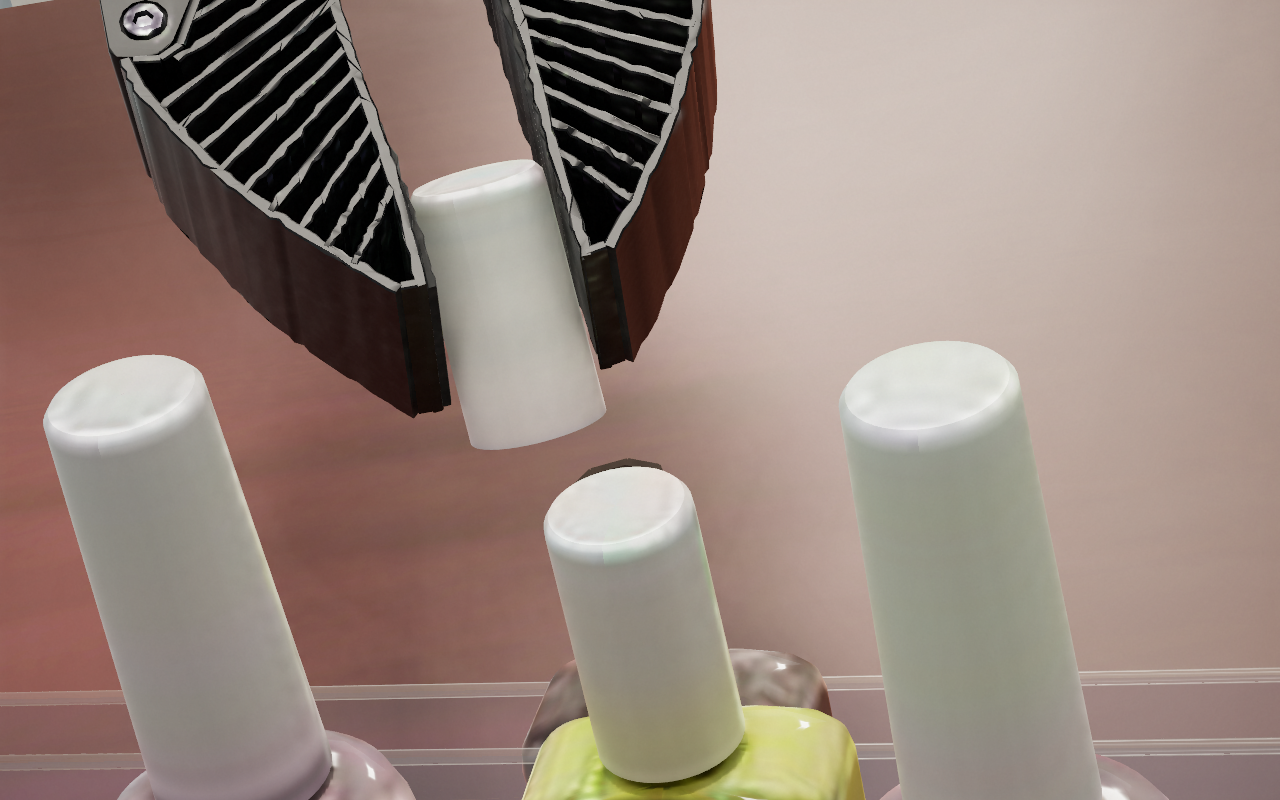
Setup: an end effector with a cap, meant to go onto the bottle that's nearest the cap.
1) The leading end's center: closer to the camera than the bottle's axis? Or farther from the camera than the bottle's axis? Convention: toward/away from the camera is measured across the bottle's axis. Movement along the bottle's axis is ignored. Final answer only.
Closer
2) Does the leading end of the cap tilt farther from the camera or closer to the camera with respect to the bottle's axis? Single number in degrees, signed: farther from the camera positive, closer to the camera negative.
-17
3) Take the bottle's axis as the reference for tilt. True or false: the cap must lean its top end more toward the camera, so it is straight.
True
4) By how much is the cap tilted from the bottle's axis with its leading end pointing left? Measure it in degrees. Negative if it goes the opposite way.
-1
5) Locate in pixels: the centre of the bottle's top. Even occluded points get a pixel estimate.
(617, 486)
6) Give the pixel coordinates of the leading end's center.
(538, 426)
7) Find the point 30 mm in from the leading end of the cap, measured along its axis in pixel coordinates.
(474, 177)
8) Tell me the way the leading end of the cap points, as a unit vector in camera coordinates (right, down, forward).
[0.24, 0.94, 0.23]
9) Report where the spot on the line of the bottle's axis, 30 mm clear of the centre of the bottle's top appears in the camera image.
(564, 267)
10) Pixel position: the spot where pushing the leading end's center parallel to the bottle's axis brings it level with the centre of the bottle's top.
(559, 508)
